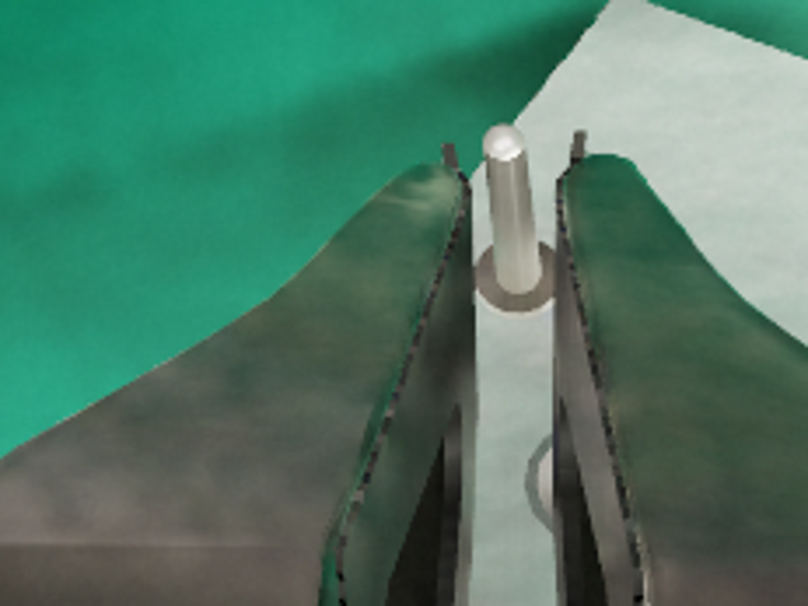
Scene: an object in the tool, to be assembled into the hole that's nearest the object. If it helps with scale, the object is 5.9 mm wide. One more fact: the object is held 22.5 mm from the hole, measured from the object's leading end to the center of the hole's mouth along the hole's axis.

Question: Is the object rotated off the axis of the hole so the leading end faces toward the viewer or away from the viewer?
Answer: away
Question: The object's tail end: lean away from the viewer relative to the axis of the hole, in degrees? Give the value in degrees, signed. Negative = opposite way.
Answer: -10
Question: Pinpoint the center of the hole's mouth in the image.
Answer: (606, 480)
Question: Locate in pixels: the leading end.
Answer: (520, 290)
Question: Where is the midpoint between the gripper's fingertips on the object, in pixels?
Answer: (515, 239)
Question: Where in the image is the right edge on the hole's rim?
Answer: (676, 474)
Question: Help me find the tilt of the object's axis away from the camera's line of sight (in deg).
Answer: 29
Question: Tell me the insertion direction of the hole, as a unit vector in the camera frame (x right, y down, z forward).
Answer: [0.08, 0.72, 0.69]
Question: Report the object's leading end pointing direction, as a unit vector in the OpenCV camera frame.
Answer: [0.07, 0.59, 0.81]
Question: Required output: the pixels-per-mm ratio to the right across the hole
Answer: 13.6
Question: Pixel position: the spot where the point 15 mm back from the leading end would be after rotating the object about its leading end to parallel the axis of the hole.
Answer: (505, 140)
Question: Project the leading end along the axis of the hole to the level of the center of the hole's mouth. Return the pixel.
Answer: (539, 486)
